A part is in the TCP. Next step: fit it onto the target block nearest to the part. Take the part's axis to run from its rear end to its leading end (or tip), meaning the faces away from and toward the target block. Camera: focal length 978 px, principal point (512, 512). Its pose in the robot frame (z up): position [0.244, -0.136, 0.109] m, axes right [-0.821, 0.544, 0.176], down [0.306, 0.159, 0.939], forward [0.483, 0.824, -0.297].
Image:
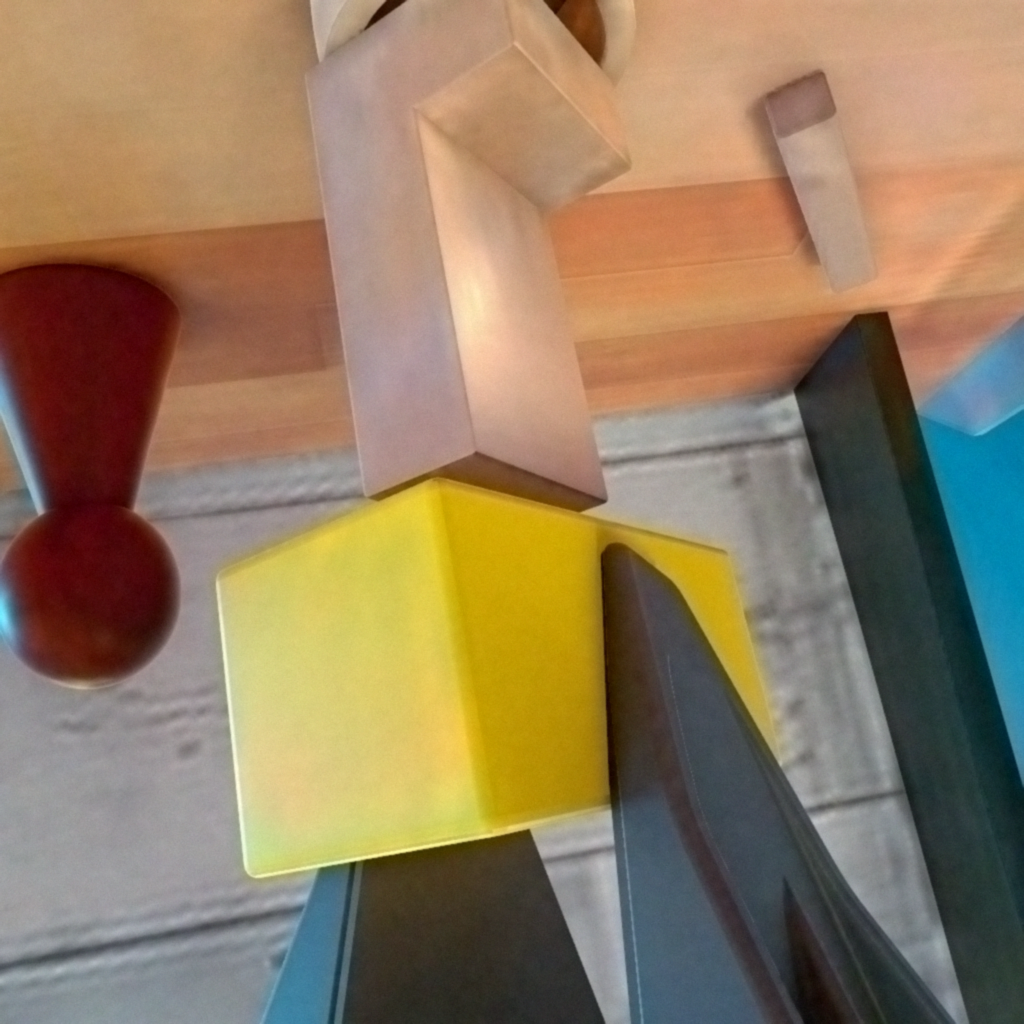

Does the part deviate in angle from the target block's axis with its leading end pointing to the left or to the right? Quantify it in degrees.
0 deg
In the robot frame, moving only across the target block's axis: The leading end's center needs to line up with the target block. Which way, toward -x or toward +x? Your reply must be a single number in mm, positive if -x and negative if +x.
-1
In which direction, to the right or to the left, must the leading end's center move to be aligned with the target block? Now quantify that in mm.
0 mm
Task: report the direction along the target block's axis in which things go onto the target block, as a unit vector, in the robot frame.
[0.00, 0.00, -1.00]
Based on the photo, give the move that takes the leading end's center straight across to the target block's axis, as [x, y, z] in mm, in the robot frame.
[0.7, 1.4, 0.0]
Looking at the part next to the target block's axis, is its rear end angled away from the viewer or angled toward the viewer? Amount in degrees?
1 deg away
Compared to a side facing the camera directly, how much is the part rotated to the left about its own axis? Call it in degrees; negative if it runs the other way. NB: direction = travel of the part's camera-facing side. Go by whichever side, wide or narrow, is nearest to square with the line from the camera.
33
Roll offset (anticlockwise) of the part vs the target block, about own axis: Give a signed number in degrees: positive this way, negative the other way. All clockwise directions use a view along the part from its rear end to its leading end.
2
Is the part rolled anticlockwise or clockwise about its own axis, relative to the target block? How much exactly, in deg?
2 deg anticlockwise
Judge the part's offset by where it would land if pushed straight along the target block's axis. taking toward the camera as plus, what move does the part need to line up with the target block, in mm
-2 mm
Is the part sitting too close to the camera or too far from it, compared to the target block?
Too close
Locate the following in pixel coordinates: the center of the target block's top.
(499, 501)
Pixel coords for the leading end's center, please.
(508, 557)
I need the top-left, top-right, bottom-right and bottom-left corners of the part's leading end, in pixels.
(207, 571), (437, 470), (730, 547), (548, 606)
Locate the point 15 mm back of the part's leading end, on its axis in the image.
(533, 690)
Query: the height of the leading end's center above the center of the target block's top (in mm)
7
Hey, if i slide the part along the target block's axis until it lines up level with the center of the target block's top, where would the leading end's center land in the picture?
(497, 497)
